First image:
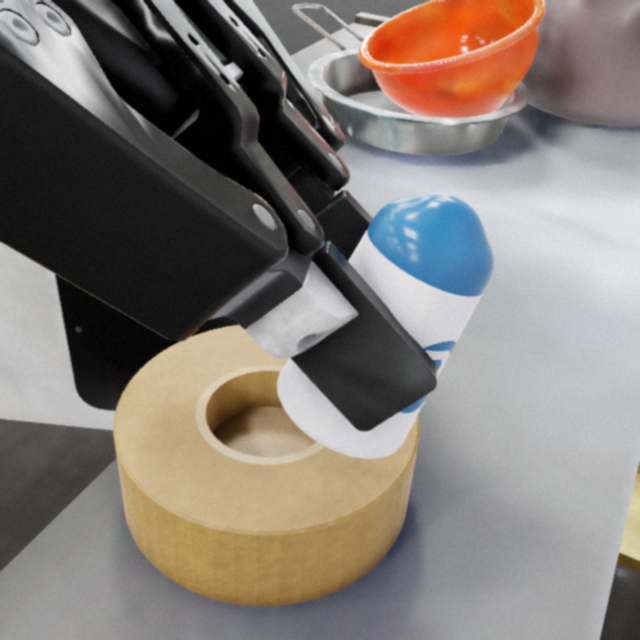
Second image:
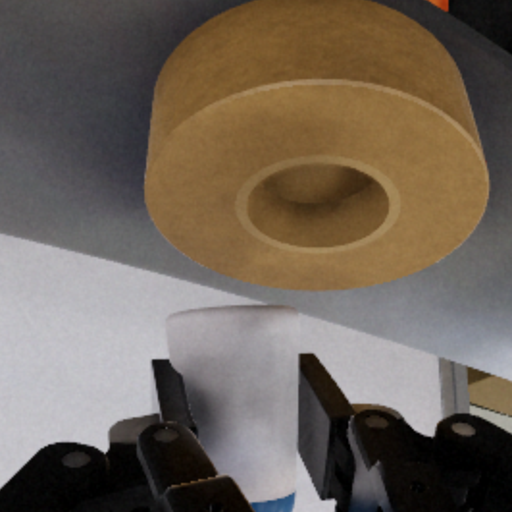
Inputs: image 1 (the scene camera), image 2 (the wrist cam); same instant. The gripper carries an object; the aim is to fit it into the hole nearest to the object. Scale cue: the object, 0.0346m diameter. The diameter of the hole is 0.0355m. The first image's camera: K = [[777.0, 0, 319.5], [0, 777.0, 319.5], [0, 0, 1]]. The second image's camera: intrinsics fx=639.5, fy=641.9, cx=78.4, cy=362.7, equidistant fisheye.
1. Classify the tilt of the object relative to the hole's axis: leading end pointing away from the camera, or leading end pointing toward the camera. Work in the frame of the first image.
toward
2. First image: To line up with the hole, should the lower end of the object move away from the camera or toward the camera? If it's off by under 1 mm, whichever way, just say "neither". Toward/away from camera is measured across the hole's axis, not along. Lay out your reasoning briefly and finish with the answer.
The first image: leading end at (338, 412), hole at (268, 411)
The second image: leading end at (231, 310), hole at (318, 209)
Let g be the gap along the axis, d the offset away from the first image's camera, and s the offset to the right in the first image
s ≈ 18.4 mm
In the first image it looks -0.2 mm out along the axis: 0.73 g + 0.68 d - 0.04 s = -0.2
In the second image it looks -23.2 mm across the axis (right is positive): 0.99 d - 0.17 s = -23.2
Solving: g = 19.6 mm, d = -20.3 mm
Final answer: away
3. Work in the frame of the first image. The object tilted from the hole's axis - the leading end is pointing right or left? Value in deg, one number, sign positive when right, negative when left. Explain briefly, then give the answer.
Leading end at (338, 412)
50 mm back along its center line: (435, 242)
If it were straight, that would be at (354, 236)
The difference has a component of 84.7 px right
At about 4.66 px/mm, that's 84.7 / 4.66 = 18.2 mm
Its rear end leans asin(18.2 / 50) = 21° that way, so its leading end points left
Final answer: -21
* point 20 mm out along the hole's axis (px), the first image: (269, 356)
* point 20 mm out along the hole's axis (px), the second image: (321, 281)
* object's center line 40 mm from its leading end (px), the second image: (238, 468)
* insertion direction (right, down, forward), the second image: [0.14, -0.93, 0.35]
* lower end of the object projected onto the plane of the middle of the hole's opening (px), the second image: (233, 244)
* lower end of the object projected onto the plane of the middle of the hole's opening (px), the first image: (333, 467)
